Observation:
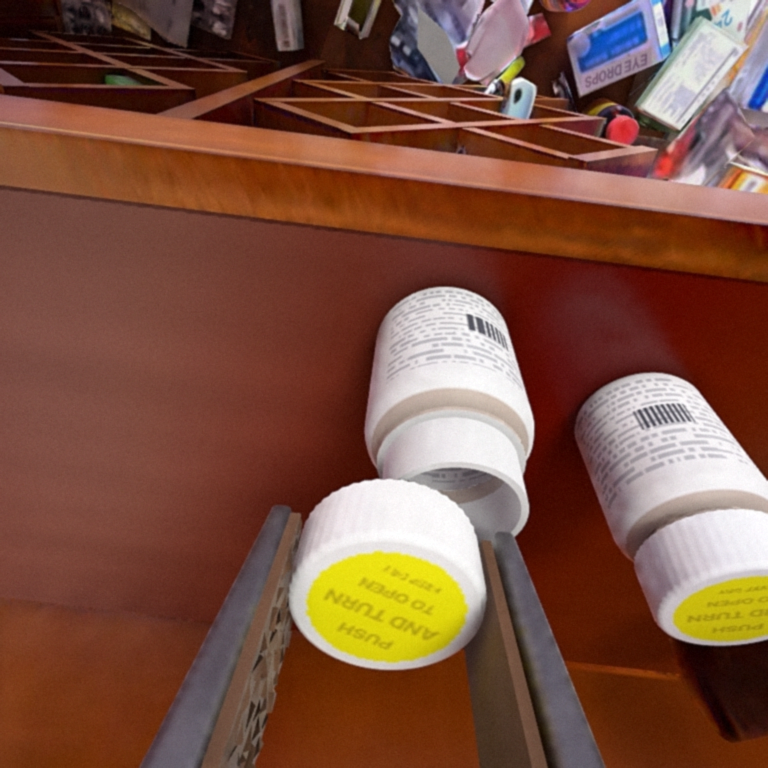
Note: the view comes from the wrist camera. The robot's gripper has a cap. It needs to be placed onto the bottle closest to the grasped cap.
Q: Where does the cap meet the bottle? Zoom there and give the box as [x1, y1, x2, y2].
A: [190, 290, 630, 730]
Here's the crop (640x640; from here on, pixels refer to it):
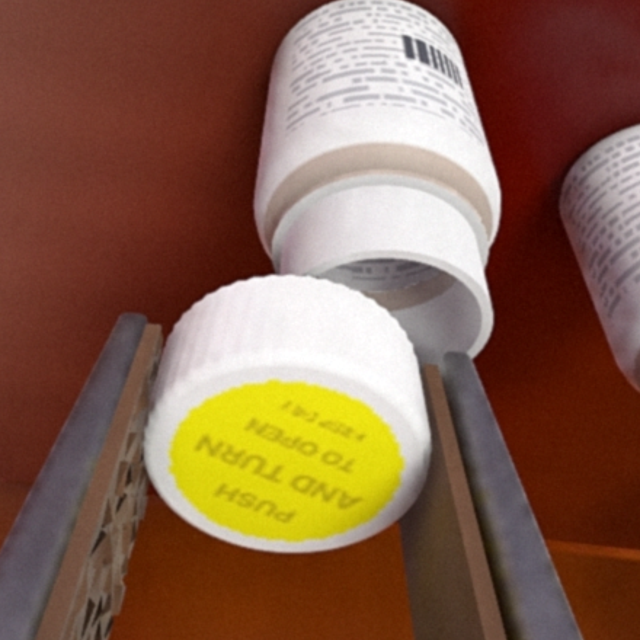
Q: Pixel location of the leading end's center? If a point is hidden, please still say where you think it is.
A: (289, 377)
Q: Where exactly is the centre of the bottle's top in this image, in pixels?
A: (383, 325)
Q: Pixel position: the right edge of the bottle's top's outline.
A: (493, 327)
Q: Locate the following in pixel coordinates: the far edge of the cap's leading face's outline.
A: (293, 465)
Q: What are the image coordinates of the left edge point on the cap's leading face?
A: (162, 377)
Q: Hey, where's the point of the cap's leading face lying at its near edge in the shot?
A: (283, 274)
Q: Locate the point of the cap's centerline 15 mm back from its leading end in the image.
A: (285, 467)
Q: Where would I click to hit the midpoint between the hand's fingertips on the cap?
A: (285, 407)
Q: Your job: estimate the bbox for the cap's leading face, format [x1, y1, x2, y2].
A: [161, 274, 417, 465]
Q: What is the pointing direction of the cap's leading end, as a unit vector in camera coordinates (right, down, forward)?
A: [0.04, -0.44, 0.89]
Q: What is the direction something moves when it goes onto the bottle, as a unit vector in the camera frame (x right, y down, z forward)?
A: [0.06, -0.60, 0.80]
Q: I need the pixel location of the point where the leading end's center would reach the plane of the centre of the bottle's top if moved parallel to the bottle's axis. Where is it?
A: (290, 350)
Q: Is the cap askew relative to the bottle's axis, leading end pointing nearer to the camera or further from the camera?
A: Further
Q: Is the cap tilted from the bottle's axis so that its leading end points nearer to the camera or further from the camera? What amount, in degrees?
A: Further, 10 degrees
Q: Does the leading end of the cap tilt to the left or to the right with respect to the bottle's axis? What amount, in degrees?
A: Left, 1 degree
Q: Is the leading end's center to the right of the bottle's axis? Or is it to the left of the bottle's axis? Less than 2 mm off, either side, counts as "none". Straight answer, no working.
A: Left
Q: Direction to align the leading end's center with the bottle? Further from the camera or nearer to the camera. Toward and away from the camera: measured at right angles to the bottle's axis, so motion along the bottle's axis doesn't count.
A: Nearer
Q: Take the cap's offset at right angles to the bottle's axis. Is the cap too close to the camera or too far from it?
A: Too far
